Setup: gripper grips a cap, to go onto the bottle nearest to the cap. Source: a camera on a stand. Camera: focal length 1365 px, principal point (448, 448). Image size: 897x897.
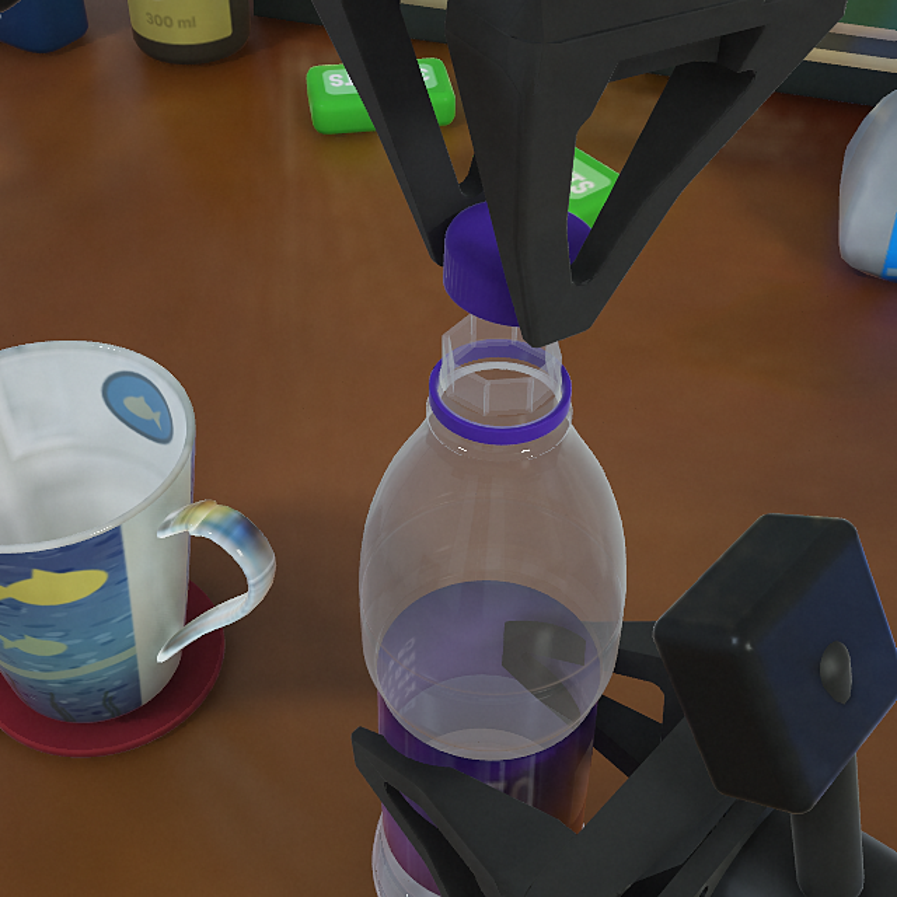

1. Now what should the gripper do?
Swing the cap's upper end 4 degrees left and 3 degrees to the near side, pivoting on its bottom. Move the cap 2.4 mm left and 6.7 mm to the near side. Then slide it straight on.
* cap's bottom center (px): (517, 284)
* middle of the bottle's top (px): (501, 345)
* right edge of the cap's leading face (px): (591, 292)
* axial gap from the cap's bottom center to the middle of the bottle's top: 10.2 mm
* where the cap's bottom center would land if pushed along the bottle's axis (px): (514, 325)
